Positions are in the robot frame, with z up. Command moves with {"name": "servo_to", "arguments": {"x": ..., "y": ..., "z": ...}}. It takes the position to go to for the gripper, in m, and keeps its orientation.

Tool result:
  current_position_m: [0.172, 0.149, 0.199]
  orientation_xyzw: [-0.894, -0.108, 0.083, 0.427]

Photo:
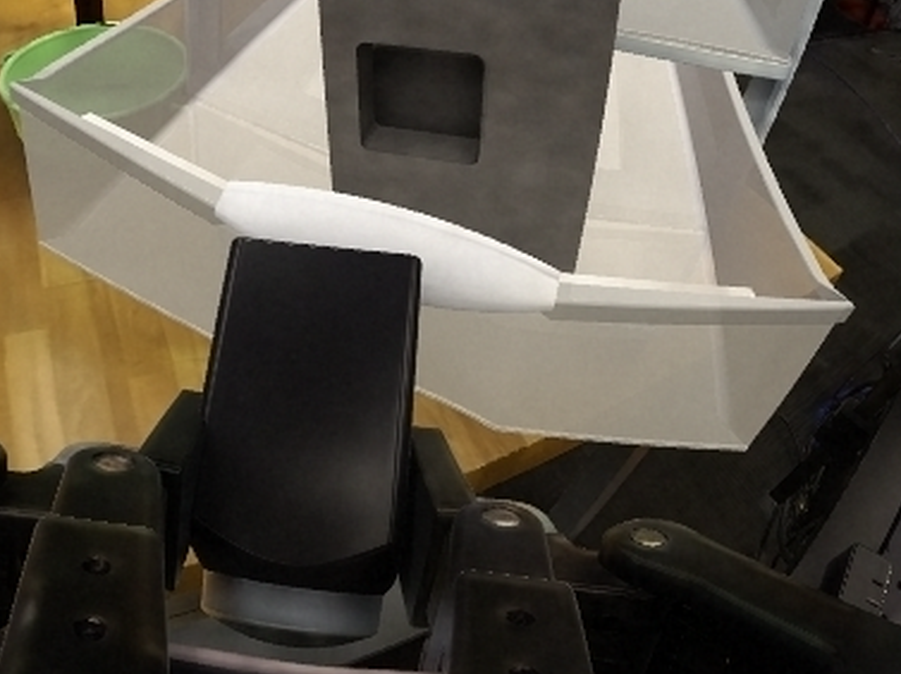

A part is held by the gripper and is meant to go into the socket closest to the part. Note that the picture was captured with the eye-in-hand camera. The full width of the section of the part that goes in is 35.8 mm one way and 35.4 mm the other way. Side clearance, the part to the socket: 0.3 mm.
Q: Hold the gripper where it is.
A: {"name": "servo_to", "arguments": {"x": 0.172, "y": 0.149, "z": 0.199}}
